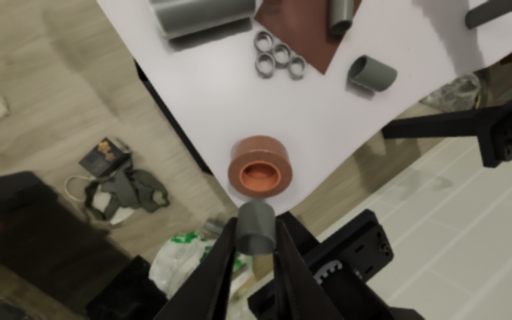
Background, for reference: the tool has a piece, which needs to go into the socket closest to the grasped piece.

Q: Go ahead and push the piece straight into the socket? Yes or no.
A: No. Tilt the piece's tail end 4° away from the viewer, pivoting on its leading end. Move the piece 1.9 mm to the right and 10.1 mm toward the viewer. Then push it straight in.
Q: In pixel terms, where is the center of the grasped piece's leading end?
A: [256, 213]
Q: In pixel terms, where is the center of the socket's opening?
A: [259, 177]
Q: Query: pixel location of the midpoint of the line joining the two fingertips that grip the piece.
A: [255, 224]
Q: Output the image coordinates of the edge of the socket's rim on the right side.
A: [278, 178]
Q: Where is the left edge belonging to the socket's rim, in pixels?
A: [241, 177]
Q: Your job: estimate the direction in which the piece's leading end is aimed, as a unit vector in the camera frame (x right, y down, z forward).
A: [0.04, -0.53, 0.85]
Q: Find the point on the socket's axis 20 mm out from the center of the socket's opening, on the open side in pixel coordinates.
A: [259, 197]
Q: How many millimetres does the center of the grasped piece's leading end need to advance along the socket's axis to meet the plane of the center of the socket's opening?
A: 26.1 mm
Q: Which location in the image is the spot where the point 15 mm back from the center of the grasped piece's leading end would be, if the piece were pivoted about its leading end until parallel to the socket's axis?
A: [255, 235]
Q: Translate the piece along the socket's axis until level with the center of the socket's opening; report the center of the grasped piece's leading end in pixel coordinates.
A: [257, 186]
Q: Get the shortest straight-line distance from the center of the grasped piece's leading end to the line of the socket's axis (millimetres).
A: 10.3
